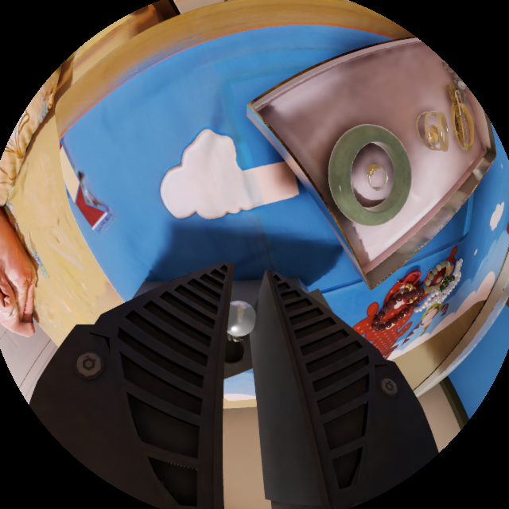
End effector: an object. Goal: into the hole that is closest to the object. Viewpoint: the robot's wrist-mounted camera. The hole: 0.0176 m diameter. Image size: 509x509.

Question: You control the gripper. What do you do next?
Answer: Tilt the object's rear end 3 degrees to the left and 20 degrees toward the bottom of the picture, pivoting on its leading end. Then guide it straight in.
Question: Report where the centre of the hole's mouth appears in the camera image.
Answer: (230, 347)
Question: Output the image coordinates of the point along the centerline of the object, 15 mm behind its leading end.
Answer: (238, 318)
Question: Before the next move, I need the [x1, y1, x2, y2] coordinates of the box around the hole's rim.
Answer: [214, 332, 246, 362]
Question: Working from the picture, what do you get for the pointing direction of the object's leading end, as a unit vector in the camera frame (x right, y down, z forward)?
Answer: [-0.19, 0.84, 0.50]
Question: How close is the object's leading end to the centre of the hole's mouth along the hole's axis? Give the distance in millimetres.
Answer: Unclear from nearly end-on: probably 17 to 29 mm. A look from the side would help.
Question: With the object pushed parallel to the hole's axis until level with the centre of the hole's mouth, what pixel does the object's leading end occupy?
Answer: (231, 348)
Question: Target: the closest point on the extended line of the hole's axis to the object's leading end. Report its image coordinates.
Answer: (232, 338)
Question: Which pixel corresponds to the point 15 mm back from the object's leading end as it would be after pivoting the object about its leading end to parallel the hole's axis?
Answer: (236, 330)
